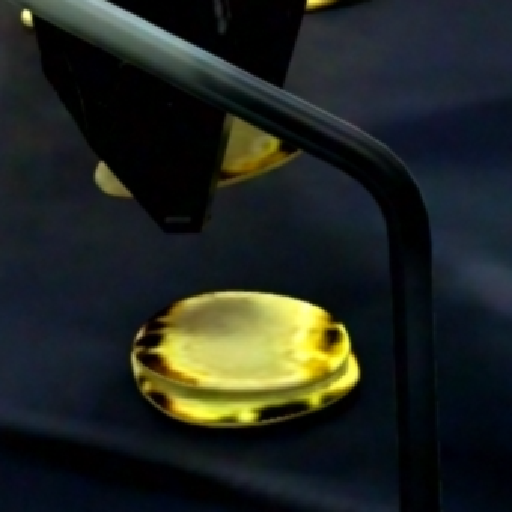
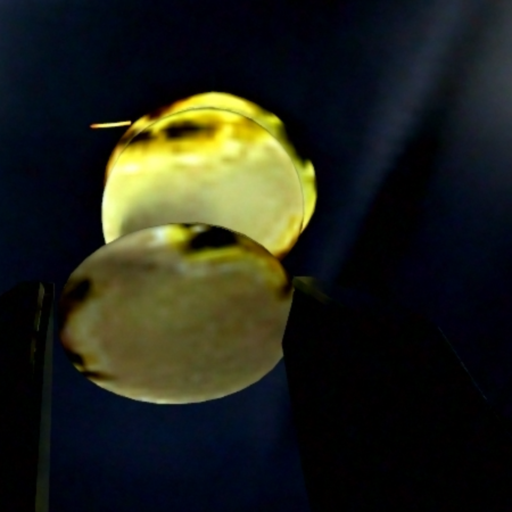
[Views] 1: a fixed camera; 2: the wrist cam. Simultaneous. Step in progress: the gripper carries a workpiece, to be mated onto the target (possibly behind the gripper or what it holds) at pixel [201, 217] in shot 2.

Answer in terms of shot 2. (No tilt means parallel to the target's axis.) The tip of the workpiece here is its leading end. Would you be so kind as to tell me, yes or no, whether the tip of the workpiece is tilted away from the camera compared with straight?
No
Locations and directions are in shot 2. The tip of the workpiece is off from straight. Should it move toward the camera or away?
away
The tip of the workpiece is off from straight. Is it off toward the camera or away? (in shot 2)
toward
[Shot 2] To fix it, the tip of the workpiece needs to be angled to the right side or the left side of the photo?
It needs to be angled to the left side.
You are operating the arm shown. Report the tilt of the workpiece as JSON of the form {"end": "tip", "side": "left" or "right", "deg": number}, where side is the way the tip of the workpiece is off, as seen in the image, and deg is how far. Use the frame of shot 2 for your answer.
{"end": "tip", "side": "right", "deg": 2}
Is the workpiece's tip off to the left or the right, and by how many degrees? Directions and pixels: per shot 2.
The right, 2°
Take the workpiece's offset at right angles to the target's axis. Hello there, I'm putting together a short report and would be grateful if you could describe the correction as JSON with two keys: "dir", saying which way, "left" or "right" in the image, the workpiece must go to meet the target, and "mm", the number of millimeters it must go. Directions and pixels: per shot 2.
{"dir": "right", "mm": 4.7}
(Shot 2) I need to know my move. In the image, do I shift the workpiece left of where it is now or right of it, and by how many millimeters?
Right of it, 4.7 mm
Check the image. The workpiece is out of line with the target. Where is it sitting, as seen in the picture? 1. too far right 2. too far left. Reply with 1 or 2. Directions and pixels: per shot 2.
2
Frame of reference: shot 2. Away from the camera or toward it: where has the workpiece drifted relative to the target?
Away from it
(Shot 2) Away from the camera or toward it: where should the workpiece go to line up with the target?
Toward it
